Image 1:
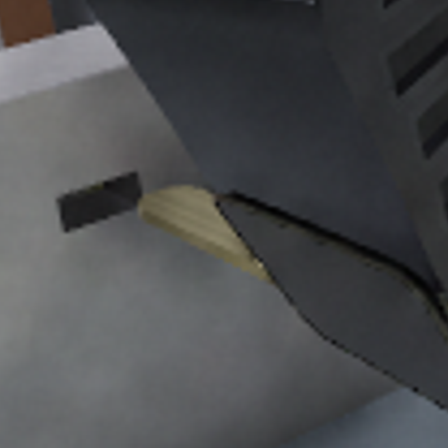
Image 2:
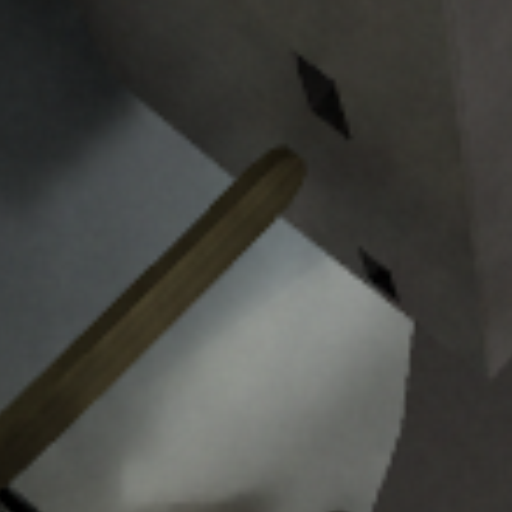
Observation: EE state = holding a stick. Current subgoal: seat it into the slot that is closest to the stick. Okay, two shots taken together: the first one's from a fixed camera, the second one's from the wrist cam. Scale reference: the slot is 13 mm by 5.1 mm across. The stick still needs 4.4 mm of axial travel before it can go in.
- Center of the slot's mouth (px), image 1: [101, 201]
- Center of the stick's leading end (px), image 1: [155, 197]
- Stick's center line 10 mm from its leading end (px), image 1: [201, 217]
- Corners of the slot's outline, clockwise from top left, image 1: [56, 197], [138, 170], [143, 205], [63, 233]
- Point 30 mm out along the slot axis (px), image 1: [243, 268]
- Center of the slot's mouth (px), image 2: [322, 97]
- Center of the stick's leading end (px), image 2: [298, 157]
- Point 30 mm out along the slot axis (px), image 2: [84, 340]
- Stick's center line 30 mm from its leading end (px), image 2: [65, 391]
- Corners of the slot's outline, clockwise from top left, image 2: [290, 48], [334, 81], [352, 142], [311, 111]
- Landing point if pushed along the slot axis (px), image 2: [330, 123]
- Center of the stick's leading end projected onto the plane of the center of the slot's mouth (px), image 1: [136, 189]
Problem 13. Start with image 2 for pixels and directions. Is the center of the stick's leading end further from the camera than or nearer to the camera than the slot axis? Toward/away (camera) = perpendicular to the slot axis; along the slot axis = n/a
Further
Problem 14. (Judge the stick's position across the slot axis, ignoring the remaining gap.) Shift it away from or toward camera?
Toward
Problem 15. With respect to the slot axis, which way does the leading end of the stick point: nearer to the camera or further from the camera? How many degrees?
0°
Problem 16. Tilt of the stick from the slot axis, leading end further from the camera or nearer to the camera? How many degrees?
0°
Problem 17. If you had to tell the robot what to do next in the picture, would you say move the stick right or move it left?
I'd say move it left.
